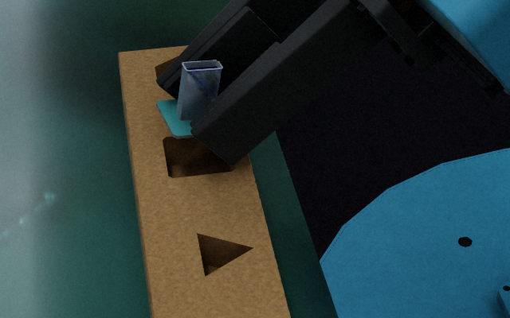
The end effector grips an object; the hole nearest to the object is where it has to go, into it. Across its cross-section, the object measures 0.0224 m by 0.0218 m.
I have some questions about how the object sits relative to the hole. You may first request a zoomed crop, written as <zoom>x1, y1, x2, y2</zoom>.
<zoom>100, 30, 280, 210</zoom>
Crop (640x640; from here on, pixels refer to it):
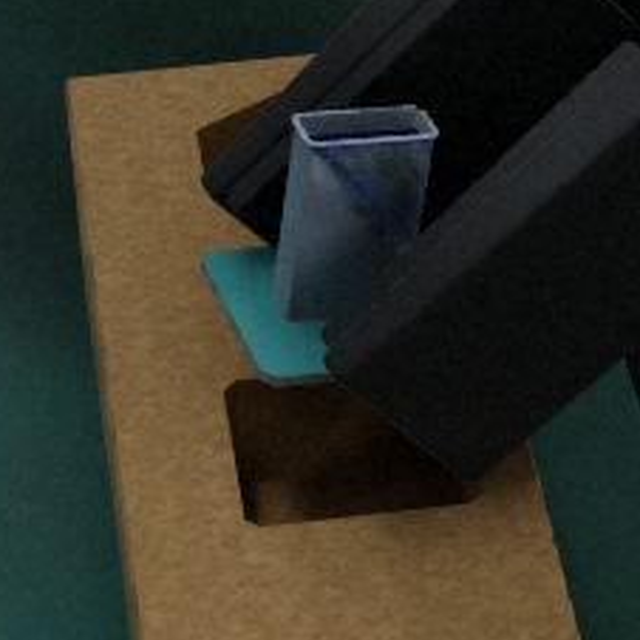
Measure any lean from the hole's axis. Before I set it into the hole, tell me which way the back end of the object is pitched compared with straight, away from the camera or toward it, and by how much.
Away from the camera by 4°
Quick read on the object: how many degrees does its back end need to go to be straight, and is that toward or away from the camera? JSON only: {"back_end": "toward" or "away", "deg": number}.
{"back_end": "toward", "deg": 4}
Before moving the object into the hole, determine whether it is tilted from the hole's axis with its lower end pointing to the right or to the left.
Left
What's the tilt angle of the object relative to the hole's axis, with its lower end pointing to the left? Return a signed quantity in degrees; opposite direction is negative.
9
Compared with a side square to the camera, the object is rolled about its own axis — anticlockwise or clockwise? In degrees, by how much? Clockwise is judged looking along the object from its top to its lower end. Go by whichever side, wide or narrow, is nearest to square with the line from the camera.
23° anticlockwise
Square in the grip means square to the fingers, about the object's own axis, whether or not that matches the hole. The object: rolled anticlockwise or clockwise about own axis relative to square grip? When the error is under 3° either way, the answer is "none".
Clockwise
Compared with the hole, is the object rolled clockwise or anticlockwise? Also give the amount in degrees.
11° anticlockwise
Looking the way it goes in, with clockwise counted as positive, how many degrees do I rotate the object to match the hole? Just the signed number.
+11
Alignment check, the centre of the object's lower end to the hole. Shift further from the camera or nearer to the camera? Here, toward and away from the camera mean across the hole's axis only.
Nearer
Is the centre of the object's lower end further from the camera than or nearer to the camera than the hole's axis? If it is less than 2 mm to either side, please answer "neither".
Further
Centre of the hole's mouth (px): (351, 440)
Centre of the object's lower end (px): (336, 325)
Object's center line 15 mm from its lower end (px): (355, 197)
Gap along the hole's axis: 1.23 cm
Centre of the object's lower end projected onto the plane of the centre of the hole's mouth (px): (341, 421)
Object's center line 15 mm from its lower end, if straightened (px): (330, 202)
